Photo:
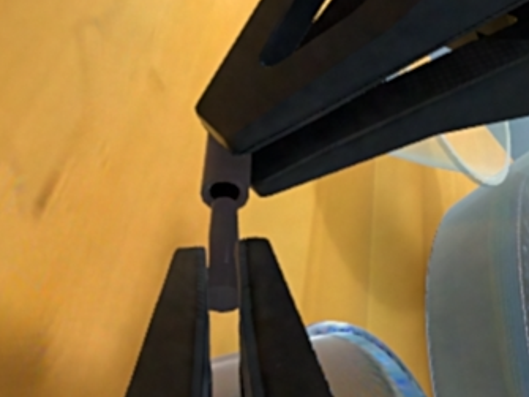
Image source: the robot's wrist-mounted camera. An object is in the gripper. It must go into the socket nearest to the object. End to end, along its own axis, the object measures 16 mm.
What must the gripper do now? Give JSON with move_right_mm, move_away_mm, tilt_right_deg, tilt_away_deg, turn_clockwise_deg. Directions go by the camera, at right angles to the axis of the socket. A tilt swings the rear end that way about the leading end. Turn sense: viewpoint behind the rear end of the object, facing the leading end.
{"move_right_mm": -0.1, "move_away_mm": -1.5, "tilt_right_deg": -4, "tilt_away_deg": -2, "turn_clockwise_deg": 0}
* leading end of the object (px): x=224, y=206
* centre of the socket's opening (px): x=224, y=194
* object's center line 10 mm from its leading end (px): x=223, y=261
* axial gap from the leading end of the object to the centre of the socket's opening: 1.1 mm
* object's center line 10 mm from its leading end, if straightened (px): x=219, y=259
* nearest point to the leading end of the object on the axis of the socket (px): x=224, y=199
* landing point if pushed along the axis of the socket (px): x=224, y=201
